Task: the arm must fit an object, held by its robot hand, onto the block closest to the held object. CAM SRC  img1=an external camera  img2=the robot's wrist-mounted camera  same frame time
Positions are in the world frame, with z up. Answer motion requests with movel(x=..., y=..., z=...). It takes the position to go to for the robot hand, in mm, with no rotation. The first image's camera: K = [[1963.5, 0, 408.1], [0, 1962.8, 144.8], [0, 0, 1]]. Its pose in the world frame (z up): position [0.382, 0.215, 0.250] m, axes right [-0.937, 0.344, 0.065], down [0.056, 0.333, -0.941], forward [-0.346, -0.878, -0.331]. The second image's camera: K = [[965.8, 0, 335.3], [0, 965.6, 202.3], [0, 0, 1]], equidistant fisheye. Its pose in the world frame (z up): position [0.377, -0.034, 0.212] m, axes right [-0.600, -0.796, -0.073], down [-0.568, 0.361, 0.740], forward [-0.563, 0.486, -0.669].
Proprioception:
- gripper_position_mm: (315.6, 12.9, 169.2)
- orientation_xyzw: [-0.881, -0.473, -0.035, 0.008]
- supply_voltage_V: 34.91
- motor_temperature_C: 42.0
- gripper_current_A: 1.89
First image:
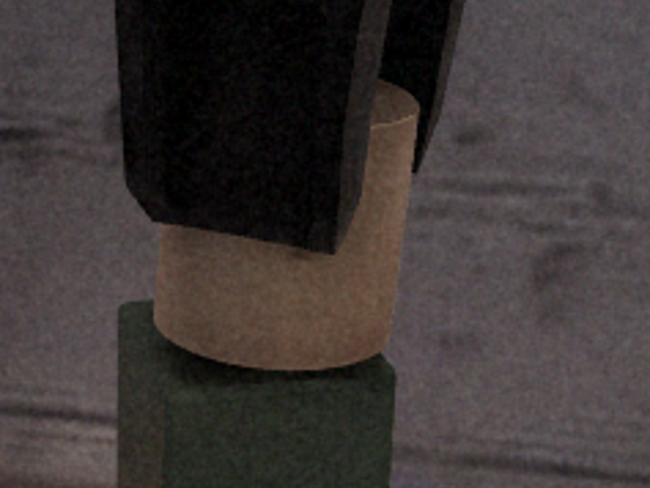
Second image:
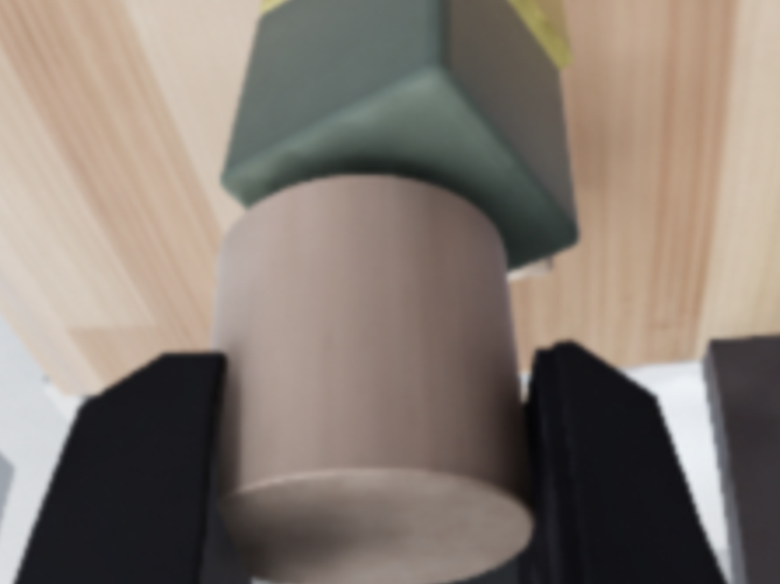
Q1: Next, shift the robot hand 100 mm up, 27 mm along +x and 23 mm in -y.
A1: movel(x=342.6, y=-10.1, z=269.2)
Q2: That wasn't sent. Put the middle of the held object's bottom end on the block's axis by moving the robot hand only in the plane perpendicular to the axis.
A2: movel(x=316.2, y=7.5, z=169.2)
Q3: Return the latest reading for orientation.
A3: [-0.881, -0.473, -0.035, 0.008]
